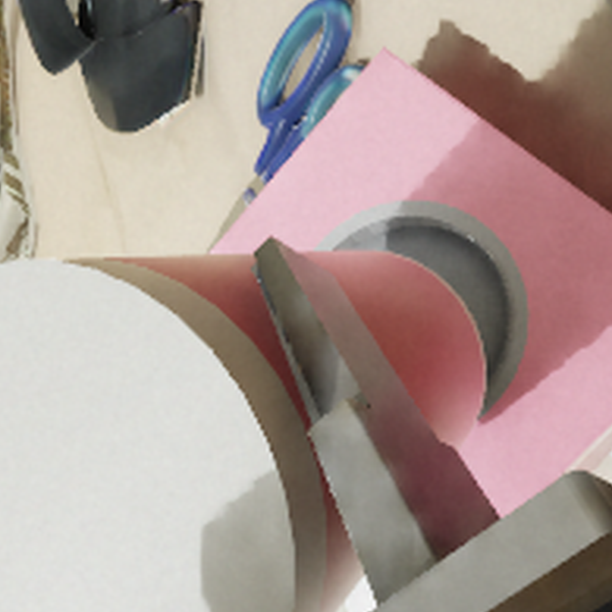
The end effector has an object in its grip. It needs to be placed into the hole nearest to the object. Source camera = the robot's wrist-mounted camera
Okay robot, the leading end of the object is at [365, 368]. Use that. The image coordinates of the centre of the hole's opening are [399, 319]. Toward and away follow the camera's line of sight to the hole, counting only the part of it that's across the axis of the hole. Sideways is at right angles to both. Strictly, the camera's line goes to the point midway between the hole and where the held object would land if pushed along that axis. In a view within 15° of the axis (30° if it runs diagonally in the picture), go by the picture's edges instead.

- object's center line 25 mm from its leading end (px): [341, 380]
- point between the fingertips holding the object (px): [134, 422]
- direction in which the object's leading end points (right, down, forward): [0.39, -0.07, 0.92]
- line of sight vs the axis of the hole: 19°
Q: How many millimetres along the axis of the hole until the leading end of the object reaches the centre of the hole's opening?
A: Hard to tell at this size: probably 7 to 37 mm. A closer look would settle it.
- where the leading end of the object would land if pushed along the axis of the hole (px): [392, 376]
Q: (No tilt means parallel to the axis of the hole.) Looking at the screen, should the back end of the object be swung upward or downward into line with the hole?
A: upward
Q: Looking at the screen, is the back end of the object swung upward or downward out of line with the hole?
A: downward
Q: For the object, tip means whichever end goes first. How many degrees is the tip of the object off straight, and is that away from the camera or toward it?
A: 7°, away from the camera
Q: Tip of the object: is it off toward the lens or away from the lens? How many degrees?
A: Away from the lens, 7°
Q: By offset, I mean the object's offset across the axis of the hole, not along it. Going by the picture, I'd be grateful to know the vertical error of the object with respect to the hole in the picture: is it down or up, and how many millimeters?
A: Down, 20.8 mm
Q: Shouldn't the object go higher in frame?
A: Yes
